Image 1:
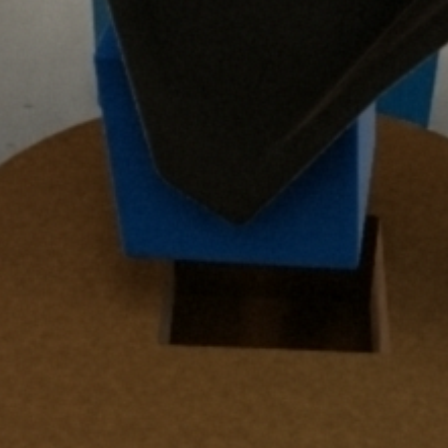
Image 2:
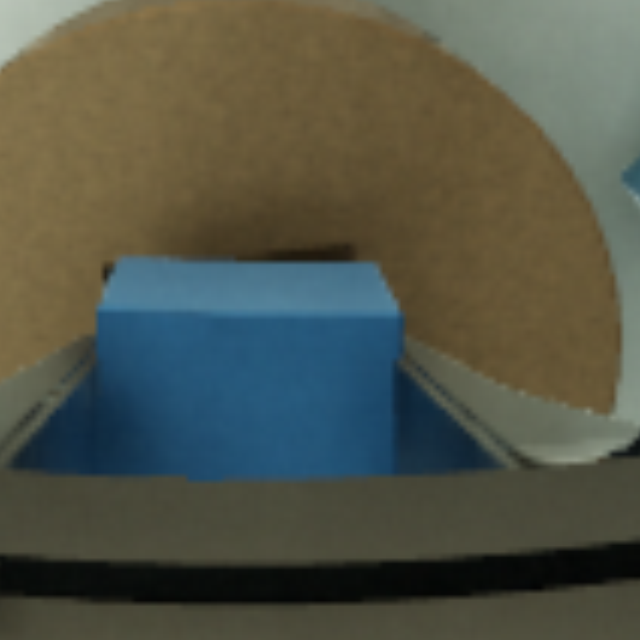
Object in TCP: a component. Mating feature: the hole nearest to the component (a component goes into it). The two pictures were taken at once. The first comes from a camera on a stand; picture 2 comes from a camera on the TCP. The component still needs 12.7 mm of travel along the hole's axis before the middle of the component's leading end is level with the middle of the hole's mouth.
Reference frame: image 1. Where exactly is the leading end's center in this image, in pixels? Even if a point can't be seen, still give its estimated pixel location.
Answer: [256, 196]

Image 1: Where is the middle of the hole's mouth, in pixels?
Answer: [276, 275]

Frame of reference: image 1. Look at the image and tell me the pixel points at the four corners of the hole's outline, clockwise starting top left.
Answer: [172, 204], [379, 215], [390, 353], [156, 344]

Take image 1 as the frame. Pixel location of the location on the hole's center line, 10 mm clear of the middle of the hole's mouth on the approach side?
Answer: [279, 218]

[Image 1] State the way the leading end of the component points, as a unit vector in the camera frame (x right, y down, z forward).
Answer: [-0.04, 0.73, 0.68]

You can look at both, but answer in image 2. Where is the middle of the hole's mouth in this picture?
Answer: [239, 369]

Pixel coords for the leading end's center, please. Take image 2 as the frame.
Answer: [244, 380]

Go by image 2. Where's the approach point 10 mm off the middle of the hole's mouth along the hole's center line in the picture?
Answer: [239, 397]

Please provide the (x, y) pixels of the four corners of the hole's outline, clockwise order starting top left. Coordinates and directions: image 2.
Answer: [101, 264], [352, 243], [374, 464], [127, 485]

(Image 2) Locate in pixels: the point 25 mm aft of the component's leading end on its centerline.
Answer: [246, 443]

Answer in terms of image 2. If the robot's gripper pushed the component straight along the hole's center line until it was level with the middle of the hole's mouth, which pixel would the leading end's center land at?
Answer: [242, 346]

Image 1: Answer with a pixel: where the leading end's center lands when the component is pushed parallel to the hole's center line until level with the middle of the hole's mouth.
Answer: [254, 271]

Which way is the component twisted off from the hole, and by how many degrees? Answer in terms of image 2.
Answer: Clockwise, 7°

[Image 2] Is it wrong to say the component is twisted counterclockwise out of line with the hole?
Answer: Yes

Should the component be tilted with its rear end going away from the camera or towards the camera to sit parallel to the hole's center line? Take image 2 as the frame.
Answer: away

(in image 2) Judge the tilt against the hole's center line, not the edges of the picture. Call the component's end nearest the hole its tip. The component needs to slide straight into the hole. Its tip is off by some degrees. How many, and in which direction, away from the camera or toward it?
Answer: 5 degrees, away from the camera.

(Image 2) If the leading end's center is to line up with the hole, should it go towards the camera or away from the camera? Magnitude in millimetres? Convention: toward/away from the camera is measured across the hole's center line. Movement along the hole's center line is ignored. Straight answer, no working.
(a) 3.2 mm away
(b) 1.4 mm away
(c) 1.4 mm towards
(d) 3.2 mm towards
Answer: a

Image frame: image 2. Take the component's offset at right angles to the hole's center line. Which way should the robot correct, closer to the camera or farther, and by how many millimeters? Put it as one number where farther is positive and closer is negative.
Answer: +3.2 mm
